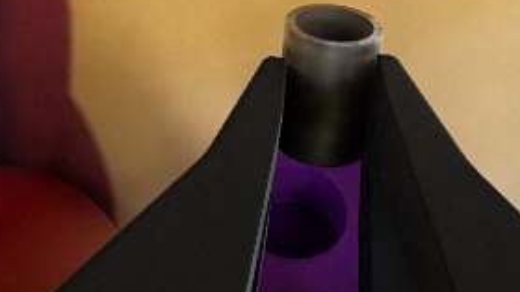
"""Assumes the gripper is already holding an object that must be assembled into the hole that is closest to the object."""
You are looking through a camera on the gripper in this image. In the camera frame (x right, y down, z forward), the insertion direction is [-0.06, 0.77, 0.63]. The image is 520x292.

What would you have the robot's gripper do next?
Tilt the object's tail end 20 deg closer to the camera, pivoting on its leading end. Shift the object 0.27 cm left and 0.24 cm closer to the camera. Then guide it straight in.
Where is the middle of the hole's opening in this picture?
[294, 210]
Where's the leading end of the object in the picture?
[320, 140]
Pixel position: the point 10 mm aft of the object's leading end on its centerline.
[327, 83]
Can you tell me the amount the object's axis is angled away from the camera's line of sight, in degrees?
58
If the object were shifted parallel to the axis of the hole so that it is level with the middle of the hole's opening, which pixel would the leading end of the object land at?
[312, 200]
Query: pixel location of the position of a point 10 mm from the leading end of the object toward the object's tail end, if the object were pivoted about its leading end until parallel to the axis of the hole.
[327, 98]
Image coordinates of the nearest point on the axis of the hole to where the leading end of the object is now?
[302, 150]
